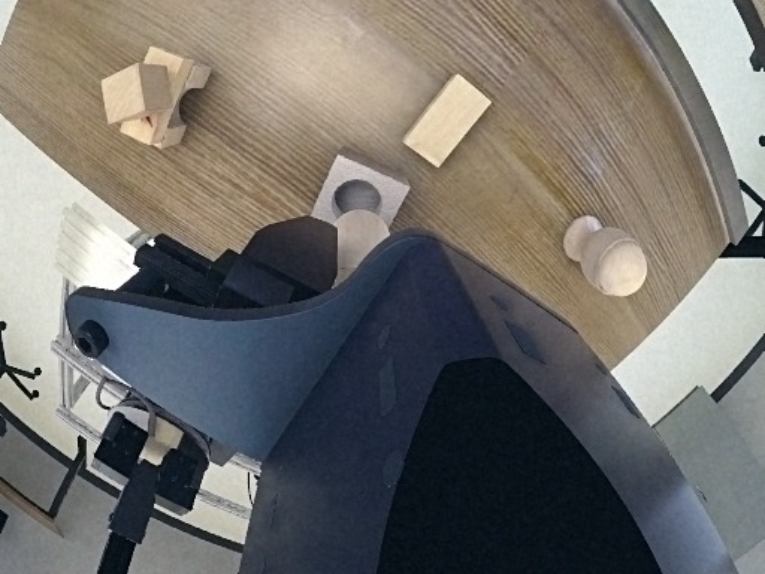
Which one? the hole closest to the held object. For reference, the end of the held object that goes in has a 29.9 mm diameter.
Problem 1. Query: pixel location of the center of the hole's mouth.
[356, 204]
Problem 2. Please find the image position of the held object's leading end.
[359, 238]
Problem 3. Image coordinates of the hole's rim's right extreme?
[381, 206]
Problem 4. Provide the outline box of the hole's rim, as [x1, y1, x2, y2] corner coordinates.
[331, 179, 382, 227]
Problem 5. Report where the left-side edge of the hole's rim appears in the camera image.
[331, 202]
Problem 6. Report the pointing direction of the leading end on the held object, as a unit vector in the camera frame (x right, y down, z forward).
[-0.07, -0.36, 0.93]
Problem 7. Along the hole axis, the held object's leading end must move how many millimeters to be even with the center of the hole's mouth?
Hard to tell from this far: about 35 to 57 mm. A closer look would settle it.
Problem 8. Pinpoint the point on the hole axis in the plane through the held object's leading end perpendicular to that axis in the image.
[353, 226]
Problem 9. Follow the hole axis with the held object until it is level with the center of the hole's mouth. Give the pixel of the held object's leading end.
[361, 214]
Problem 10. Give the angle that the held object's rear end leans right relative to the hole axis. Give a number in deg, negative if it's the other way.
+1
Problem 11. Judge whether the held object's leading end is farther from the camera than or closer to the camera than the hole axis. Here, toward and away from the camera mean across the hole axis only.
farther
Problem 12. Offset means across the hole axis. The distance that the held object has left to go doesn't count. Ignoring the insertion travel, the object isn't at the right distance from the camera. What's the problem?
It's too far from the camera.
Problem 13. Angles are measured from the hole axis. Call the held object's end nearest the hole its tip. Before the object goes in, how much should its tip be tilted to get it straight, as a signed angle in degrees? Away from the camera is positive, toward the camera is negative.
-9°
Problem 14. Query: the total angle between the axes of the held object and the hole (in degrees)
9°
